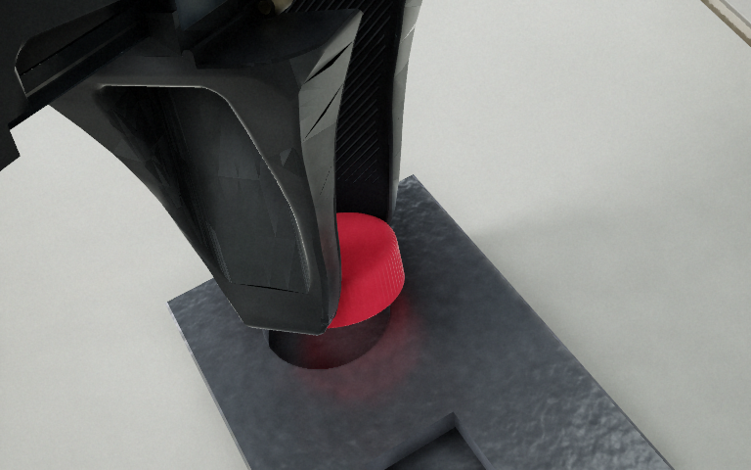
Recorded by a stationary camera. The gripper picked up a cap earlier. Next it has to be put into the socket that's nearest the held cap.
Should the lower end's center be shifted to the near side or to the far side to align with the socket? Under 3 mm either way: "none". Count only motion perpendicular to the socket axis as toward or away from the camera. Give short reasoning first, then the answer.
Lower end at (340, 286), socket at (325, 312)
Gap along the axis ≈ 6.2 mm
Pushed straight in, it lands at (344, 301)
Its miss has a component of 4.2 px to the far side
Scale that way ≈ 3.41 px/mm
Offset = 4.2 / 3.41 = 1.2 mm
Answer: none
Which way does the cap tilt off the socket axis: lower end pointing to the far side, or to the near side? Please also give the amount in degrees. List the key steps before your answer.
Lower end at (340, 286)
10 mm back along its center line: (331, 251)
If it were straight, that would be at (332, 259)
The difference has a component of 10.1 px to the far side
At about 3.44 px/mm, that's 10.1 / 3.44 = 2.9 mm
Its upper end leans asin(2.9 / 10) = 17° that way, so its lower end points to the near side
Answer: Near side, 17°
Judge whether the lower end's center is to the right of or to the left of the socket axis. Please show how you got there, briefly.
Lower end at (340, 286), socket at (325, 312)
Gap along the axis ≈ 6.2 mm
Pushed straight in, it lands at (344, 301)
Its miss has a component of 21.4 px right
Scale that way ≈ 4.24 px/mm
Offset = 21.4 / 4.24 = 5.0 mm
Answer: Right
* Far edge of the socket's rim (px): (311, 263)
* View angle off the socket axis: 36°
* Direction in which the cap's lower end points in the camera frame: [0.18, 0.82, 0.54]
